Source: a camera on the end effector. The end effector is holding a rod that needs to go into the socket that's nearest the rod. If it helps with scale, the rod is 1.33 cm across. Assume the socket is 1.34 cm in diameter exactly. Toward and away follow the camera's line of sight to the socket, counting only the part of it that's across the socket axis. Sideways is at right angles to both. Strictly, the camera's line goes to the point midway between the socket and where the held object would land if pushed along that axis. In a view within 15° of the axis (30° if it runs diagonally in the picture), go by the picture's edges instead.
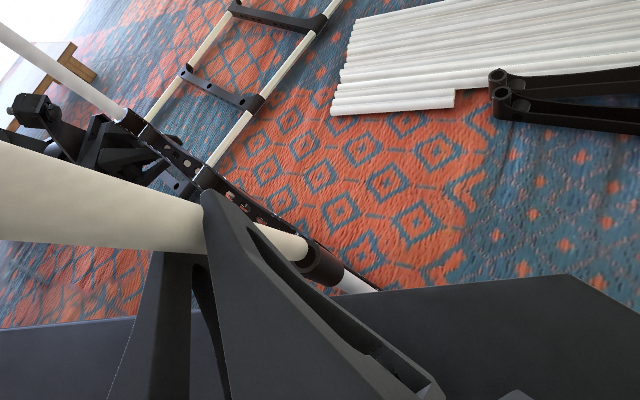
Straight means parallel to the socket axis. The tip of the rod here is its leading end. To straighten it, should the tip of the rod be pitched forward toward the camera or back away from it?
The tip should be pitched forward toward the camera.
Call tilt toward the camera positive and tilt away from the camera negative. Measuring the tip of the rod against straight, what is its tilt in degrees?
-19°
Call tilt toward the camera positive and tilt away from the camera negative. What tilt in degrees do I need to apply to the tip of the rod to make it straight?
+19°
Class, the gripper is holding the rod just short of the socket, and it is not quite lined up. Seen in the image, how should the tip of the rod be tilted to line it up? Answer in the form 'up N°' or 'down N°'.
down 6°
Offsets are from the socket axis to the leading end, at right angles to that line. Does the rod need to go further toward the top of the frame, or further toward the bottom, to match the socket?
Further toward the bottom
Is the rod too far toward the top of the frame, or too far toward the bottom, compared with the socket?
Too far toward the top
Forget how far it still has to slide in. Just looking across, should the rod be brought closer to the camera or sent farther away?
closer
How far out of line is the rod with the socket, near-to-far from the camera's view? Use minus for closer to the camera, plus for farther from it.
+4 mm
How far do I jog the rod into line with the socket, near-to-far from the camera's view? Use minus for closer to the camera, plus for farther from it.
-4 mm
